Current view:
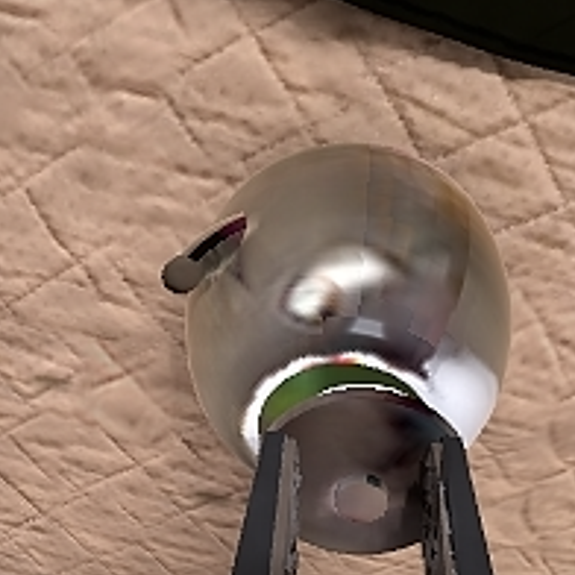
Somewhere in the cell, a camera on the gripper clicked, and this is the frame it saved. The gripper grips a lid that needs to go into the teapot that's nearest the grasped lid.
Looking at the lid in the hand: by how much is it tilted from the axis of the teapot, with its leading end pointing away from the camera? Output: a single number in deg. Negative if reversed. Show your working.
If it were straight, the lid would be seen about 43° from end-on
It's seen about 40° from end-on
Its tail end leans 43 - 40 = 3° closer to the camera, so its leading end points farther from the camera
Answer: +3
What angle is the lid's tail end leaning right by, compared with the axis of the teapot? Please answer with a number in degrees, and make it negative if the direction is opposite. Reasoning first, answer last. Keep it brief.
Leading end at [362, 449]
10 mm back along its center line: [361, 479]
If it were straight, that would be at [361, 481]
The difference has a component of 0.1 px right
At about 4.71 px/mm, that's 0.1 / 4.71 = 0.0 mm
Its tail end leans asin(0.0 / 10) = 0° that way
Answer: 0
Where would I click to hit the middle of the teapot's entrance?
[344, 431]
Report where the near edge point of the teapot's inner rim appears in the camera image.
[346, 362]
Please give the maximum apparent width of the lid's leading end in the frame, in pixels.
159 px
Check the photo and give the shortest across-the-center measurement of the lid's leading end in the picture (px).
123 px
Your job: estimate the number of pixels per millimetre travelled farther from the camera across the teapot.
3.3
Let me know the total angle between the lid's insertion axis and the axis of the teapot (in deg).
4°
